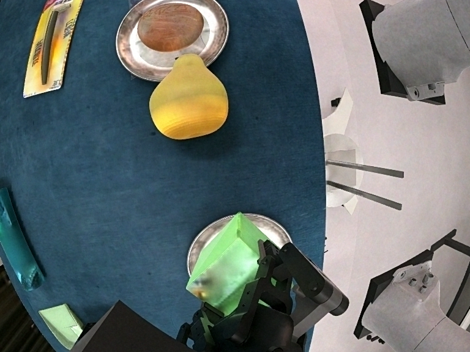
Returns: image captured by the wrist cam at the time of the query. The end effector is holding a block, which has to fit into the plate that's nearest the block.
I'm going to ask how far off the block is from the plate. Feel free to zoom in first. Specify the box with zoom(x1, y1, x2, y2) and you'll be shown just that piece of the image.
zoom(70, 70, 340, 340)
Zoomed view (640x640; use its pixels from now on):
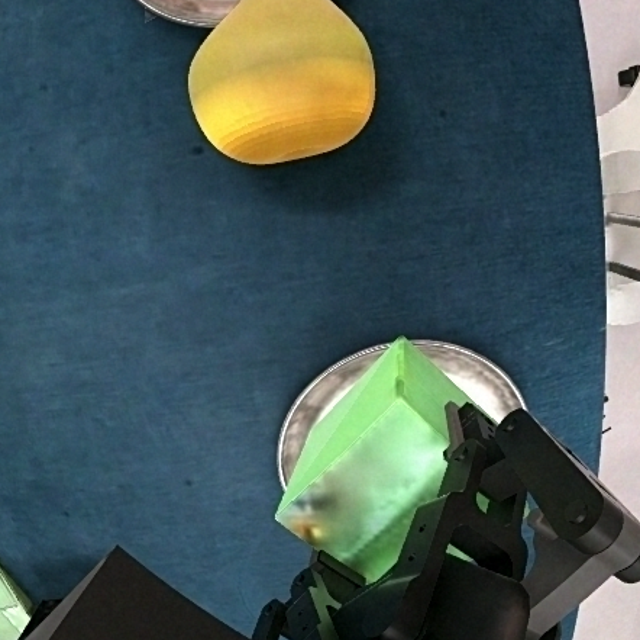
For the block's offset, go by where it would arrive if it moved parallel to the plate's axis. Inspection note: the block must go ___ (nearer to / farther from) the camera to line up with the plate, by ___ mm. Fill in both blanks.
Farther from, 29.8 mm
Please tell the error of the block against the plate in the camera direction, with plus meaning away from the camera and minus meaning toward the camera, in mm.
-29.8 mm
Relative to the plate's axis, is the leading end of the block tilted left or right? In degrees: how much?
right, 8°
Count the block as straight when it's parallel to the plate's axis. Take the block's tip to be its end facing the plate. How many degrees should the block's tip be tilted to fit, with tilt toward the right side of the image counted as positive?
-8°
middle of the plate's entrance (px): (409, 462)
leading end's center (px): (406, 429)
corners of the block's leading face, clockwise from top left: (304, 425), (402, 333), (506, 429), (409, 509)
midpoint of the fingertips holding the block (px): (401, 475)
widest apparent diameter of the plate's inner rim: 248 px
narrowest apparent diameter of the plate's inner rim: 203 px
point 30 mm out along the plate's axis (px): (419, 495)
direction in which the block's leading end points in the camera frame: [0.01, -0.15, 0.99]
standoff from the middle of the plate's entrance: 16.3 mm
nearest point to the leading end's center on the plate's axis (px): (414, 479)
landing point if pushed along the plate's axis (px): (401, 414)
